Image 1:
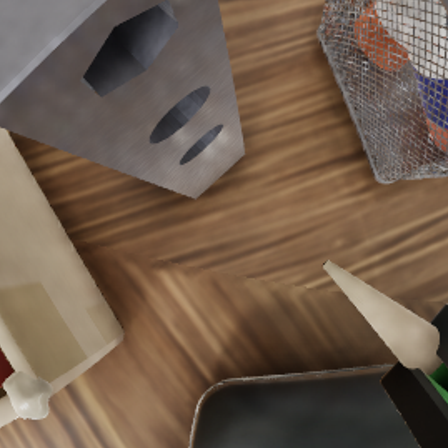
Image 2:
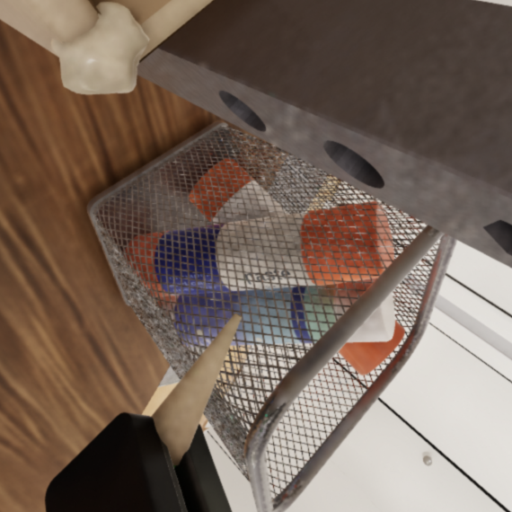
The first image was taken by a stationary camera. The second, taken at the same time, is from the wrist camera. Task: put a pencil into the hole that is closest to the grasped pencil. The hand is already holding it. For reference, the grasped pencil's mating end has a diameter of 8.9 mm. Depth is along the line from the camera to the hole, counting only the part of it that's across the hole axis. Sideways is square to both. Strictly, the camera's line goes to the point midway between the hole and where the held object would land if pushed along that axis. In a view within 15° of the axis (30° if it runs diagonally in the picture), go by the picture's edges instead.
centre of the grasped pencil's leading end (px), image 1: [324, 262]
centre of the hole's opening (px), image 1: [180, 115]
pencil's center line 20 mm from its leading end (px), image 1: [412, 340]
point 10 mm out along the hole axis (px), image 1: [221, 159]
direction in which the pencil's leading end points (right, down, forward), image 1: [-0.71, -0.62, 0.33]
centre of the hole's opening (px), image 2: [353, 164]
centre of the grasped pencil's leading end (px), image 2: [238, 314]
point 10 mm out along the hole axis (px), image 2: [320, 207]
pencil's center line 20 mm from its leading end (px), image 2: [176, 419]
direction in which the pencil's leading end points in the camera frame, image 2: [0.51, -0.85, 0.11]
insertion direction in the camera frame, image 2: [0.61, -0.77, 0.18]
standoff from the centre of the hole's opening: 33 mm
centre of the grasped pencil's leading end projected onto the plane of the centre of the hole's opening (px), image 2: [351, 167]
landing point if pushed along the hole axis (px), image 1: [187, 111]
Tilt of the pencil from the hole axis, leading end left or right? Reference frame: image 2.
left
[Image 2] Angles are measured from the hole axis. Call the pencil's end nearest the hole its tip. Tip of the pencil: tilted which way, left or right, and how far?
7° to the left
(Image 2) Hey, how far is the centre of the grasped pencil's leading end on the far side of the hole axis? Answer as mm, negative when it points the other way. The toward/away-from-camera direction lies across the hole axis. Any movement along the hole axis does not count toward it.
2
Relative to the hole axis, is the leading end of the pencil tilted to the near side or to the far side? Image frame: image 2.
near side
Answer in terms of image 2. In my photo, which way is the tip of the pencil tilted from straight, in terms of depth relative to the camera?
Toward the camera
